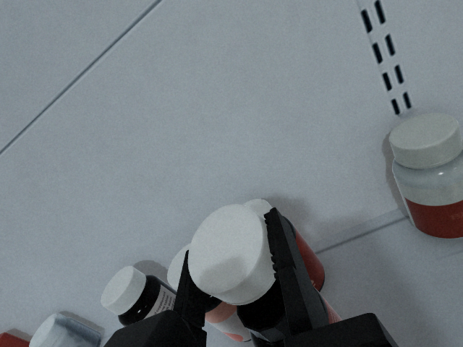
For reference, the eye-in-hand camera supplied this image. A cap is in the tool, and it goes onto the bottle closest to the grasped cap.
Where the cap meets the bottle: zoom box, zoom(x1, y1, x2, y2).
zoom(130, 107, 370, 347)
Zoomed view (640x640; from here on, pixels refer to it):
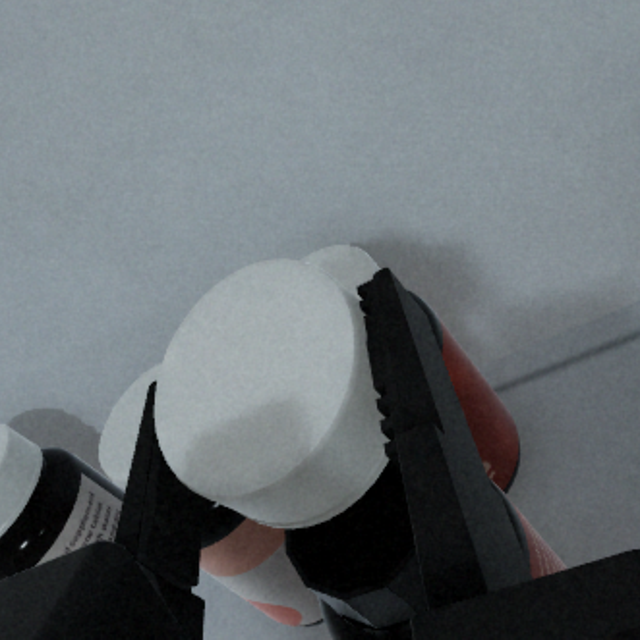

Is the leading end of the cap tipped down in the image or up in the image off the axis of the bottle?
up

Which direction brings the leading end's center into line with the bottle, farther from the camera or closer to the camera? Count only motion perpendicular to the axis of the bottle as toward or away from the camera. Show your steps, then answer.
Leading end at x=299, y=399, bottle at x=354, y=504
Gap along the axis ≈ 42.7 mm
Pushed straight on, it lands at x=398, y=498
Its miss has a component of 31.0 px closer to the camera
Scale that way ≈ 3.56 px/mm
Offset = 31.0 / 3.56 = 8.7 mm
Answer: farther

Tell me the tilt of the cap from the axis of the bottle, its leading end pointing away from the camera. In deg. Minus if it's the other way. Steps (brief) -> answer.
Leading end at x=299, y=399
10 mm back along its center line: x=272, y=382
If it were straight, that would be at x=272, y=372
The difference has a component of 5.7 px closer to the camera
At about 3.25 px/mm, that's 5.7 / 3.25 = 1.8 mm
Its tail end leans asin(1.8 / 10) = 10° that way, so its leading end points farther from the camera
Answer: 10
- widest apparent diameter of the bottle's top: 179 px
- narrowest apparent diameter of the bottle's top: 140 px
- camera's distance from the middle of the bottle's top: 18.0 cm
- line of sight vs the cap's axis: 38 degrees
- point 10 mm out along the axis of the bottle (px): x=333, y=484
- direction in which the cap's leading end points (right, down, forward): [0.56, 0.55, 0.62]
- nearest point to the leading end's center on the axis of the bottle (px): x=253, y=410
